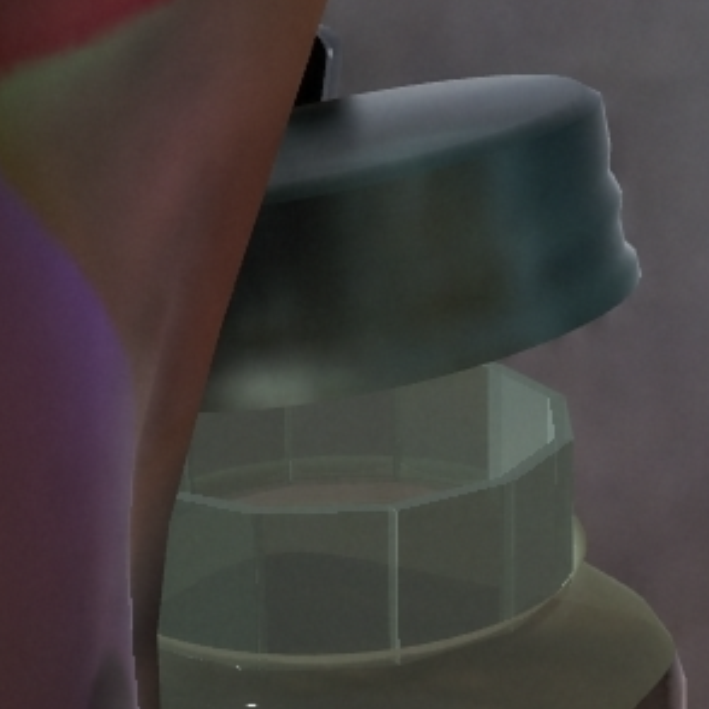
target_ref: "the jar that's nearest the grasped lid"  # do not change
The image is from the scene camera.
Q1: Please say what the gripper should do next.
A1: Tilt the grasped lid's top 11° to the right and 4° nearer to the camera, pivoting on its leading end. Shift the grasped lid 3 mm to the left and 6 mm nearer to the camera. Then guide it straight on.
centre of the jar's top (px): x=334, y=421
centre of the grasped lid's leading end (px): x=373, y=322
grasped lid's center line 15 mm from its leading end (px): x=336, y=147
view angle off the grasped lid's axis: 76°
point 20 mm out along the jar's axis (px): x=328, y=180
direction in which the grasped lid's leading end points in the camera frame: [0.17, 0.96, 0.22]
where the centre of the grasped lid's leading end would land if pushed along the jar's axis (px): x=375, y=396
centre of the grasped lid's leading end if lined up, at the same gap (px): x=332, y=345
